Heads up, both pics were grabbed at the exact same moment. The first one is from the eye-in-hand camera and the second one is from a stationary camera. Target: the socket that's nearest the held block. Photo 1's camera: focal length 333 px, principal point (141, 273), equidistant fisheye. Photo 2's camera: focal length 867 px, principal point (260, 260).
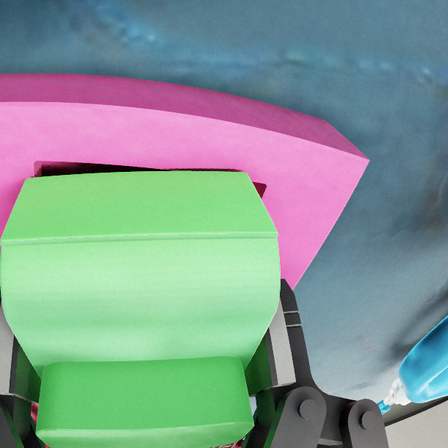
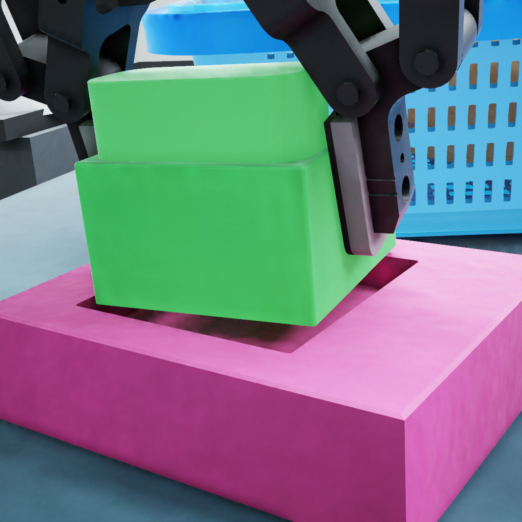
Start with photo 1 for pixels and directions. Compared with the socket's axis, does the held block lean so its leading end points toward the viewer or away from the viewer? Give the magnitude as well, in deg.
0°
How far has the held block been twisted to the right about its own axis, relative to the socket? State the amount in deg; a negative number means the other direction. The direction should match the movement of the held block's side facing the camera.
-9
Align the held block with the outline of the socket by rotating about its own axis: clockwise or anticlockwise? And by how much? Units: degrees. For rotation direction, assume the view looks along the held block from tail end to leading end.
9° clockwise
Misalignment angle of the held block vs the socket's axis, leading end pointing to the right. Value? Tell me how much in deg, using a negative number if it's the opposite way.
1
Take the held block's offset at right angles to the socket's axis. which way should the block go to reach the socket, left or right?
right
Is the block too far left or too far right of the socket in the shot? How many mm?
Left, 0.7 mm
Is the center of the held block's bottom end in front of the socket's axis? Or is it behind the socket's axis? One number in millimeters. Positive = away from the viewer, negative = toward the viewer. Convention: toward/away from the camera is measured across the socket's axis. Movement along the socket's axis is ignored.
-2.8
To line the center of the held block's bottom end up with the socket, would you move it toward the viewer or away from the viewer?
Away
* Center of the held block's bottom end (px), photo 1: (138, 254)
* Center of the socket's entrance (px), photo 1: (140, 256)
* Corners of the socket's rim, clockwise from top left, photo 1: (33, 160), (267, 184), (207, 317), (47, 310)
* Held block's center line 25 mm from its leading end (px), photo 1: (141, 316)
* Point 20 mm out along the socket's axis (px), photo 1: (144, 303)
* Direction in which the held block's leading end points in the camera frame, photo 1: [-0.03, -0.74, 0.68]
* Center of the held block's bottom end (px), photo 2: (253, 272)
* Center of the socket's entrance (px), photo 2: (252, 282)
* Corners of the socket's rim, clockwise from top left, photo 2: (74, 305), (226, 233), (419, 260), (290, 353)
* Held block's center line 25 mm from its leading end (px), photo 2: (245, 184)
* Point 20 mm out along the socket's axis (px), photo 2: (246, 211)
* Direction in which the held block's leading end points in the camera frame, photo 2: [0.09, 0.94, 0.32]
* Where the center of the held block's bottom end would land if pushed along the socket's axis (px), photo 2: (254, 278)
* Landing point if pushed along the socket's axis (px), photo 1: (138, 250)
